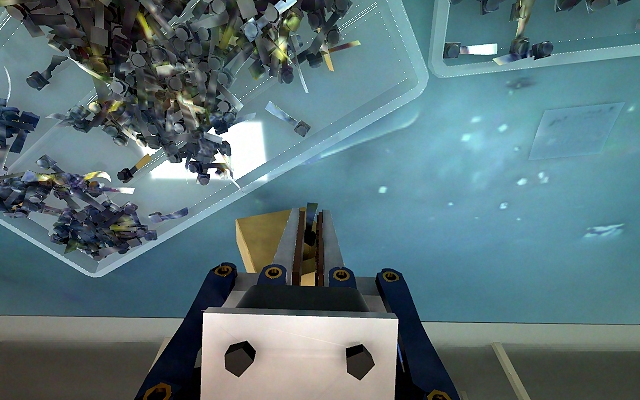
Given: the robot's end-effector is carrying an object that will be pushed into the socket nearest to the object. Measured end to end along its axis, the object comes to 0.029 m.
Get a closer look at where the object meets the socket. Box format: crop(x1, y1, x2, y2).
crop(260, 200, 360, 300)
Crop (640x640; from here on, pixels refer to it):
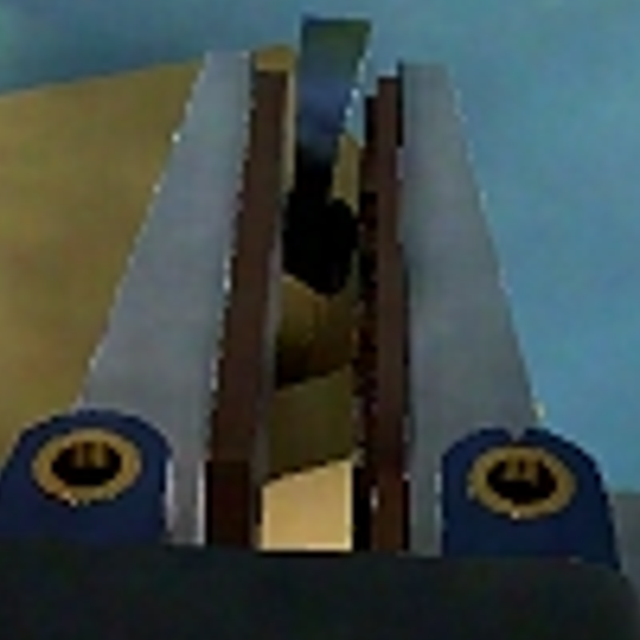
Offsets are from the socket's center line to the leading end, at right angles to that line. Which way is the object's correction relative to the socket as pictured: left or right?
Left
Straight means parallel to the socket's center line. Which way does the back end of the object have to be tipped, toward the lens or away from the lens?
Toward the lens
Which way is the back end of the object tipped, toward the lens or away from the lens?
Away from the lens
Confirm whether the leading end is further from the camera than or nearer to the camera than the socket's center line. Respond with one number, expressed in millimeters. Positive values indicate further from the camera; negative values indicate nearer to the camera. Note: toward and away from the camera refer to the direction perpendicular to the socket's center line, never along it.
-0.9
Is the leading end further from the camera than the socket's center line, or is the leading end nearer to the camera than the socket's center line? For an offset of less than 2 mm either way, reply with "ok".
ok
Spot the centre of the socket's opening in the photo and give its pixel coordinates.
(289, 331)
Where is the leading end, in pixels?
(314, 268)
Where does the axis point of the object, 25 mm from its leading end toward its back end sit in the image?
(352, 47)
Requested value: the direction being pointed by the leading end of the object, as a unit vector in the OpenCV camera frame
[-0.15, 0.84, 0.52]
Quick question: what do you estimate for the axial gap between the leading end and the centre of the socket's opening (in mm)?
9.5 mm
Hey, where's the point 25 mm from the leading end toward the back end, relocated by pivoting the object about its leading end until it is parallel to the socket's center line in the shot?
(347, 55)
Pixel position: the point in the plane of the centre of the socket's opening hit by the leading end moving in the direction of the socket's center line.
(303, 340)
